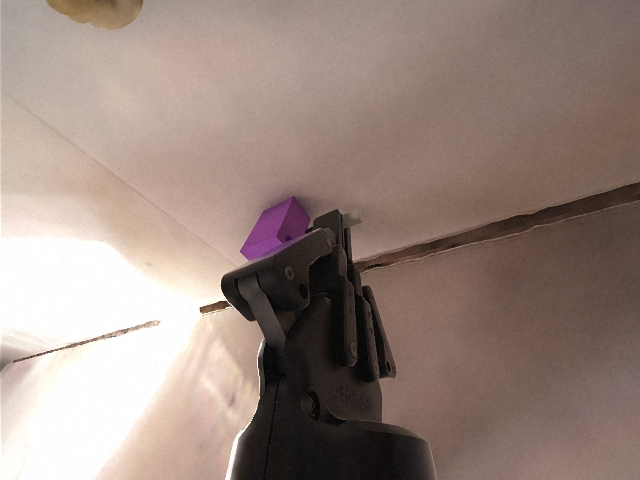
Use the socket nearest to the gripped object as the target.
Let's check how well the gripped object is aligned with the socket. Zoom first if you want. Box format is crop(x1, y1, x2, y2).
crop(240, 190, 340, 290)
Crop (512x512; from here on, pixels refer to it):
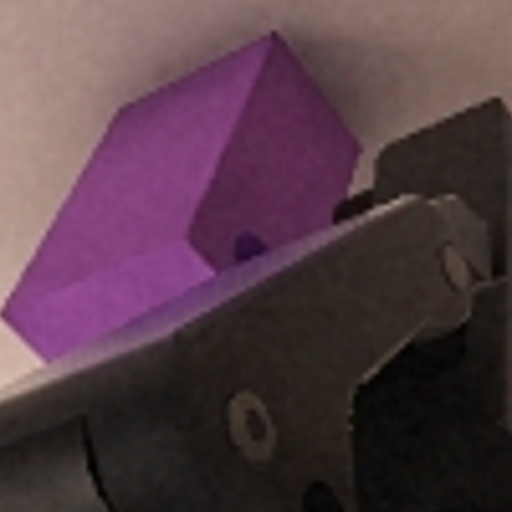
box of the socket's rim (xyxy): [233, 232, 277, 298]
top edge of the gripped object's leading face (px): [337, 201]
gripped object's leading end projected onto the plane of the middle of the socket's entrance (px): [267, 263]
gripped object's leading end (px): [349, 231]
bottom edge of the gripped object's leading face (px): [361, 261]
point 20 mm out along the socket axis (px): [360, 223]
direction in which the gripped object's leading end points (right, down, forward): [-0.84, 0.32, 0.44]
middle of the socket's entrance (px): [255, 265]
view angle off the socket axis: 57°
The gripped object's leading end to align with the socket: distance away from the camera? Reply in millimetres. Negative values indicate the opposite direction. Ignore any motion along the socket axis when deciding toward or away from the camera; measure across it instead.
-3
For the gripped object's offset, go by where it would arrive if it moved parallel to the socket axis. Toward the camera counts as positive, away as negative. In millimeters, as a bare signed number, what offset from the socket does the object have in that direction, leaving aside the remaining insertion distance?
-3
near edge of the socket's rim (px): [237, 272]
